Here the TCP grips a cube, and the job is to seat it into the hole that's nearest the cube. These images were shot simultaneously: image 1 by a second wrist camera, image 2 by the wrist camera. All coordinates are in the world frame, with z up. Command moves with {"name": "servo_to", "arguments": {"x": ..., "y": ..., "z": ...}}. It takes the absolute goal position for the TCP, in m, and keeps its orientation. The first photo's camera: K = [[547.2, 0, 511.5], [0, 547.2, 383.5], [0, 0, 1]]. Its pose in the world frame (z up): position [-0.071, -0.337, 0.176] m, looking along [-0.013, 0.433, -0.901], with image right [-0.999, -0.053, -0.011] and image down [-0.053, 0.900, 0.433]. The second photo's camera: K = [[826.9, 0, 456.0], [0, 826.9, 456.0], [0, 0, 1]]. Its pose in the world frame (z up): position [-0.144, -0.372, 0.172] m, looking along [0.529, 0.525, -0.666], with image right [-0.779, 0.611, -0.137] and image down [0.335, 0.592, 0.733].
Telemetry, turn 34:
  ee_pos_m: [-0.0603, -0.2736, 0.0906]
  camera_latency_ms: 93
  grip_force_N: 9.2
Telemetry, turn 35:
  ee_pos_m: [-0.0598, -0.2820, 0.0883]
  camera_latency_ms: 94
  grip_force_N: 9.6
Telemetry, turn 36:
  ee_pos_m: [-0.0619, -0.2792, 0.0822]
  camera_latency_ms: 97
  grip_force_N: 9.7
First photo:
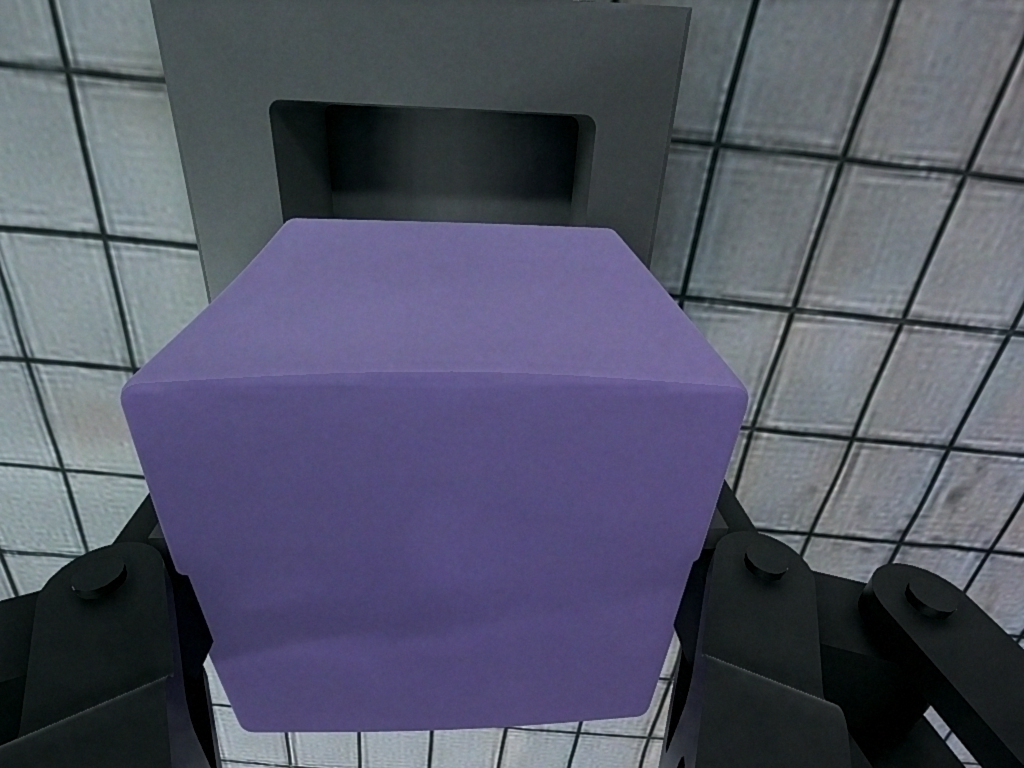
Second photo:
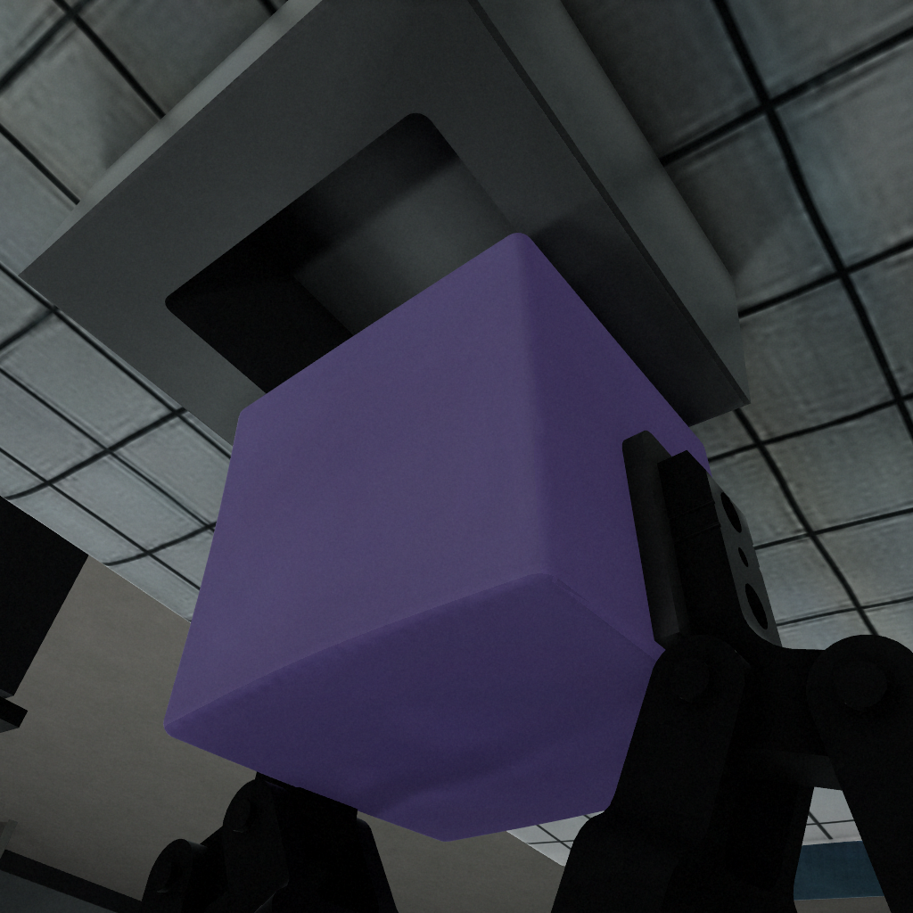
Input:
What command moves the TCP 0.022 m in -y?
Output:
{"name": "servo_to", "arguments": {"x": -0.0619, "y": -0.3012, "z": 0.0822}}

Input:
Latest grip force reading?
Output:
9.7 N

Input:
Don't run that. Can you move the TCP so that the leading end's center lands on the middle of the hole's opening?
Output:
{"name": "servo_to", "arguments": {"x": -0.0556, "y": -0.3000, "z": 0.0725}}

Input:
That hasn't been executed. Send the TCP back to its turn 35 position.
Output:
{"name": "servo_to", "arguments": {"x": -0.0598, "y": -0.2820, "z": 0.0883}}
